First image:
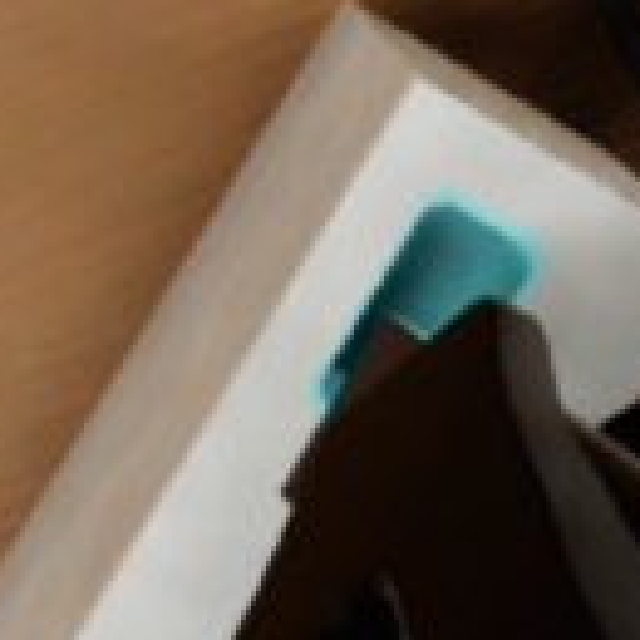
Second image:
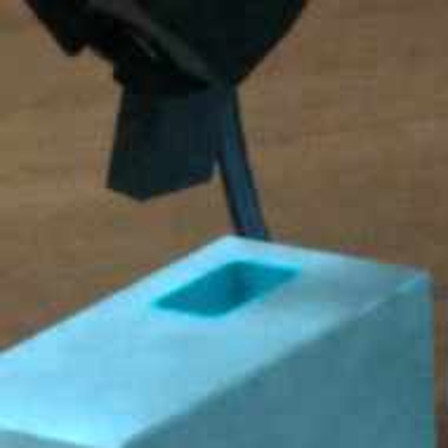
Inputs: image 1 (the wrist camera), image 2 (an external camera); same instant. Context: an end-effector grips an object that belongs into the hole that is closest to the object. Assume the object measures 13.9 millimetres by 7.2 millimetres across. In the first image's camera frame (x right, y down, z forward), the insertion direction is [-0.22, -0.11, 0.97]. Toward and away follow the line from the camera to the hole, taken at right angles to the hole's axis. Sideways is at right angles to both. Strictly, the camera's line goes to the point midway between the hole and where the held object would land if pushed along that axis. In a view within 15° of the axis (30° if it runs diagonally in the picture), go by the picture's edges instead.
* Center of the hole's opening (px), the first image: (426, 325)
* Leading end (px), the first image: (362, 418)
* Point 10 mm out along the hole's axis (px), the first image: (456, 374)
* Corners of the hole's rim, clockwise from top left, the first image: (433, 193), (541, 254), (419, 455), (310, 397)
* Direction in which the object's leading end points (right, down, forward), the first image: [-0.43, -0.11, 0.90]
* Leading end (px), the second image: (159, 183)
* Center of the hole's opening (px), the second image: (226, 288)
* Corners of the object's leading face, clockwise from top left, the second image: (103, 187), (177, 166), (213, 180), (140, 202)
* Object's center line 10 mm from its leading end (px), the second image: (176, 86)
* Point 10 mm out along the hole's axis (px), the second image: (221, 191)
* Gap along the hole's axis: 11.5 mm
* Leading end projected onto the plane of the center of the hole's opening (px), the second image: (165, 296)
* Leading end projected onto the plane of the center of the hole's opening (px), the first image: (334, 357)
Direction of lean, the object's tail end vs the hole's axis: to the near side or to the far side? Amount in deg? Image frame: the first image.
Far side, 6°
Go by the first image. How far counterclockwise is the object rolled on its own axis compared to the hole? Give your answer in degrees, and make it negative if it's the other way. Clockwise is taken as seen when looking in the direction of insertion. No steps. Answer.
-2
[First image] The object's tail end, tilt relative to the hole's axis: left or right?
Right
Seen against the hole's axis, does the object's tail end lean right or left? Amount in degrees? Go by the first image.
Right, 11°
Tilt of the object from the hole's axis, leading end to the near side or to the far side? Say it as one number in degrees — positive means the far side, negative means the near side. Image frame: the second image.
+1
